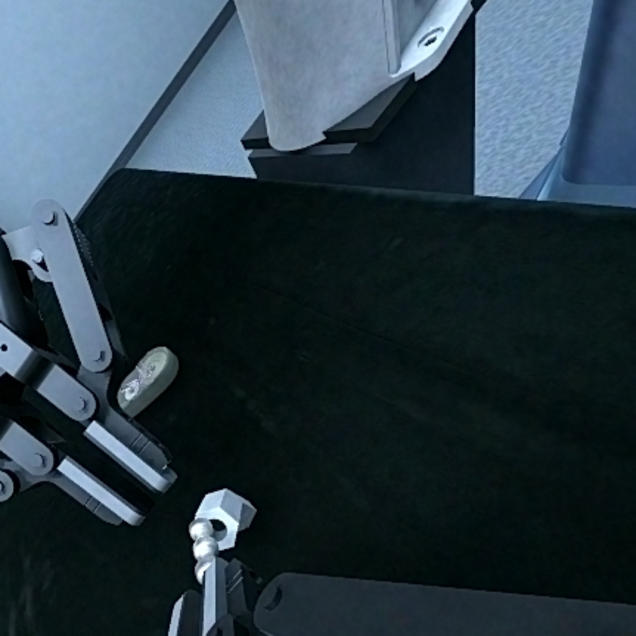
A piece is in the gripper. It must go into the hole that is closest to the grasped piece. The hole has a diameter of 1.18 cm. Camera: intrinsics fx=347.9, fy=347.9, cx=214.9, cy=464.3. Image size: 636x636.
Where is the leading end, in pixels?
(200, 527)
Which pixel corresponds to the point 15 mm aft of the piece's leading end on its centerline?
(205, 545)
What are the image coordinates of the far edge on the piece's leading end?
(196, 537)
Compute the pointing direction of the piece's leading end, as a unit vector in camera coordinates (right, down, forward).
[-0.17, -0.35, 0.92]
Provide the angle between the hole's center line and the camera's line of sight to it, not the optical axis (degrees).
23
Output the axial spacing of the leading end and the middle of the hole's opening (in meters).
0.0020
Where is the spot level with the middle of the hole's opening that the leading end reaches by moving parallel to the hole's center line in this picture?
(201, 526)
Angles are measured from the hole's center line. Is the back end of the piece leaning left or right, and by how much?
Right, 19°
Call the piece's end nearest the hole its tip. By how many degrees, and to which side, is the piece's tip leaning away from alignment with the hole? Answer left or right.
19 degrees, left
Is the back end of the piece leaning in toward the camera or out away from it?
away
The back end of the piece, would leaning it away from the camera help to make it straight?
No
